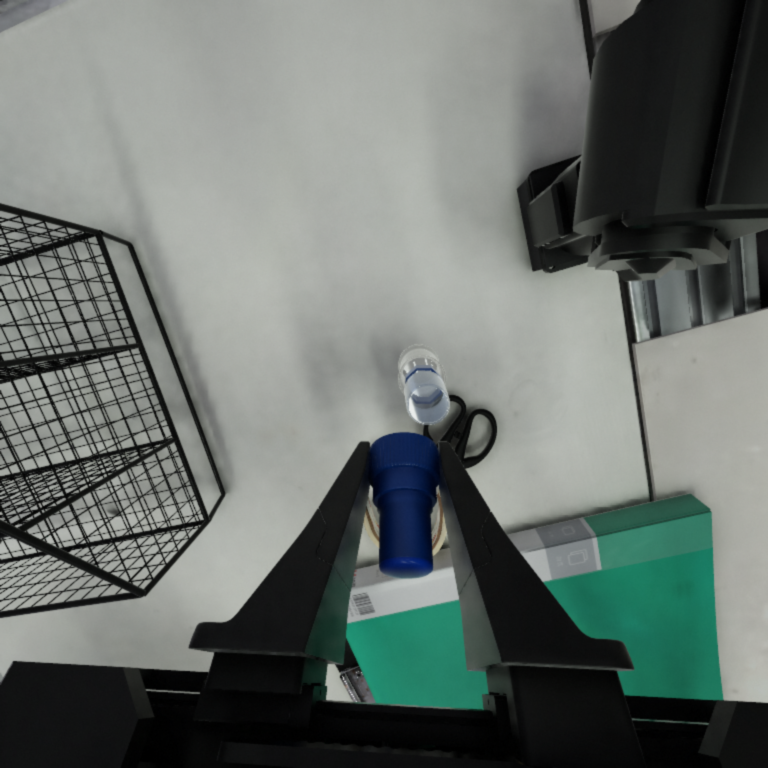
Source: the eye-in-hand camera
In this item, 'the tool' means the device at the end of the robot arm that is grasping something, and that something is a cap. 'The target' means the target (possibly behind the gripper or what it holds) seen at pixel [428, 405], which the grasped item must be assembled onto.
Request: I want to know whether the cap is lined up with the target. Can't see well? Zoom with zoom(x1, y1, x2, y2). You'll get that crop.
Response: zoom(260, 280, 600, 620)
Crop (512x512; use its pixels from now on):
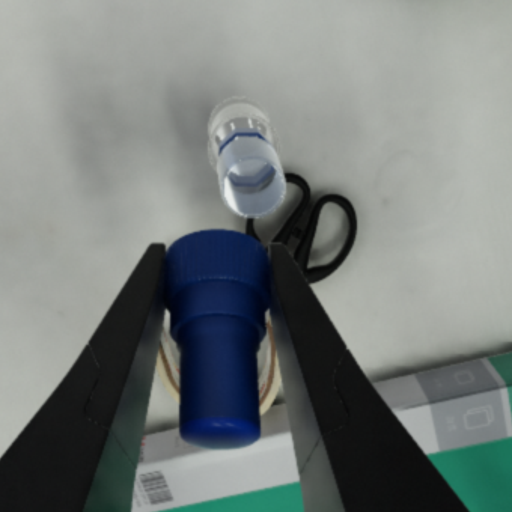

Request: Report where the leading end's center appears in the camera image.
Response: x=216, y=258

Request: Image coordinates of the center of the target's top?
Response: x=253, y=188

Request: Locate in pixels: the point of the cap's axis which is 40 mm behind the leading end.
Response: x=219, y=413

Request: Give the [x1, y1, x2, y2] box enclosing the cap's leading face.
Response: [165, 228, 267, 284]

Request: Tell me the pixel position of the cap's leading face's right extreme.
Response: x=267, y=255

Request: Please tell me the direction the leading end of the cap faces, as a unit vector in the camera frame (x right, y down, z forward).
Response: [0.02, -0.72, 0.69]

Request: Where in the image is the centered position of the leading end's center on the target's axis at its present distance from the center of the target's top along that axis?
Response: x=259, y=215

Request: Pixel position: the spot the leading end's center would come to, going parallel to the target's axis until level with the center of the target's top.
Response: x=216, y=225

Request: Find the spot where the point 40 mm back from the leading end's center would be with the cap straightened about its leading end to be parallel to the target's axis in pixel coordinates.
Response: x=215, y=341

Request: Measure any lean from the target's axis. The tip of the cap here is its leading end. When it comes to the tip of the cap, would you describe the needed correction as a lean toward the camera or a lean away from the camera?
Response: Away

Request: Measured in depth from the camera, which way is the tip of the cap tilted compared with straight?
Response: Toward the camera

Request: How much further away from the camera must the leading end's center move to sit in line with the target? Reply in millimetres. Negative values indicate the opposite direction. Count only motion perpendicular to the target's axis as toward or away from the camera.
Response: -11.2

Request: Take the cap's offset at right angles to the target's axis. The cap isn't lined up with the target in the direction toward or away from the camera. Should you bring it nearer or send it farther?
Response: Nearer
